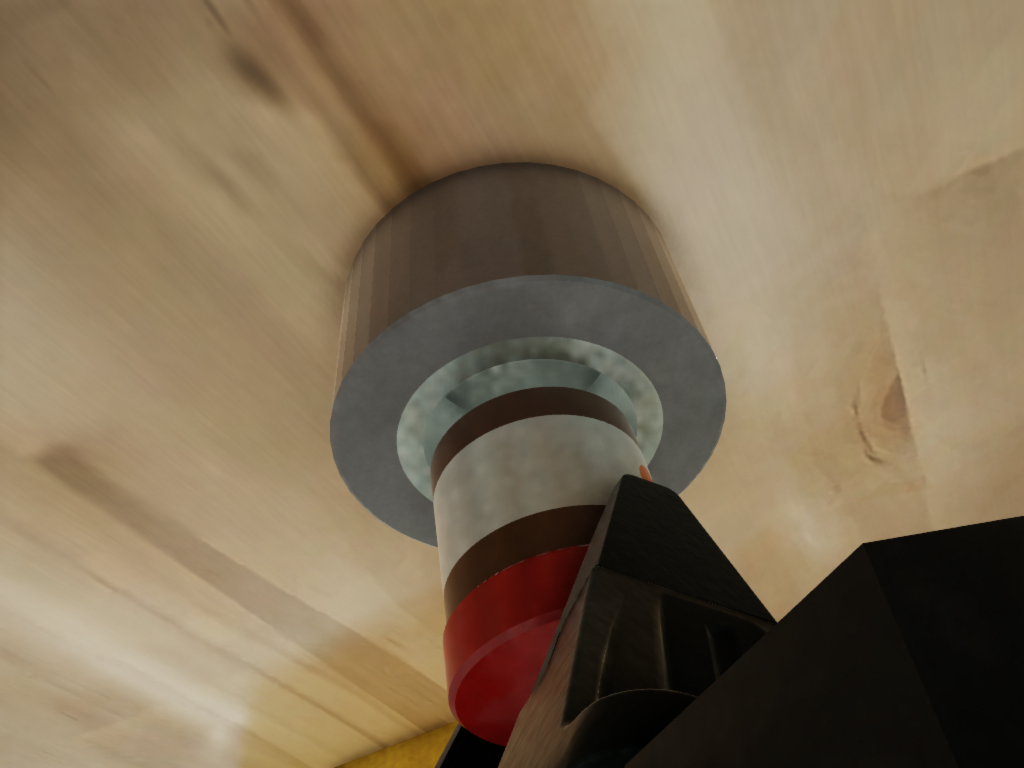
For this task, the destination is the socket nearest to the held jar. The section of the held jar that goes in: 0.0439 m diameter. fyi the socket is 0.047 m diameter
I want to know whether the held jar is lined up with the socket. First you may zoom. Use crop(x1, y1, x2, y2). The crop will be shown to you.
crop(320, 190, 770, 640)
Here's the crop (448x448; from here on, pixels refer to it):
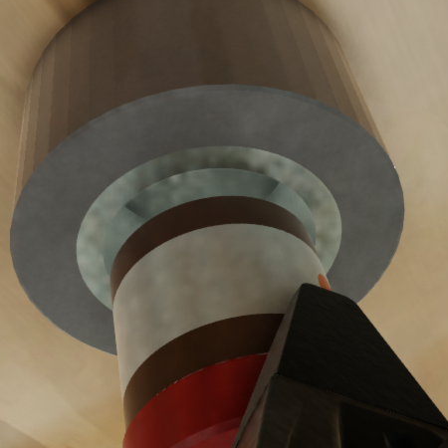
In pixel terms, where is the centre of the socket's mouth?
(210, 250)
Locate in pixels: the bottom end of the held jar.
(211, 267)
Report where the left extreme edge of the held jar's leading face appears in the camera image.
(113, 287)
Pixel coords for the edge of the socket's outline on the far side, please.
(220, 316)
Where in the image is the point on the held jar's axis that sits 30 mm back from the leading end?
(240, 383)
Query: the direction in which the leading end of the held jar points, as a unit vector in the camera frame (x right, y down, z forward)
[-0.16, -0.65, 0.74]
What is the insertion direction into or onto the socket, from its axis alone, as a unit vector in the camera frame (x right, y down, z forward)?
[-0.09, -0.67, 0.74]
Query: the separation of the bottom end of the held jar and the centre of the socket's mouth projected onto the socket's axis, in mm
5.5 mm
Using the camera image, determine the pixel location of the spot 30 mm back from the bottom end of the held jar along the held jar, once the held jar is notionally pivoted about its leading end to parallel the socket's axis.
(229, 386)
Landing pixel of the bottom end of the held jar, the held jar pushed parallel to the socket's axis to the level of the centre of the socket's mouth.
(209, 248)
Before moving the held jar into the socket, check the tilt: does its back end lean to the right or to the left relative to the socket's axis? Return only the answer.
right
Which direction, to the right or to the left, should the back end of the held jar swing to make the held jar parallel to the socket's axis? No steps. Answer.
left
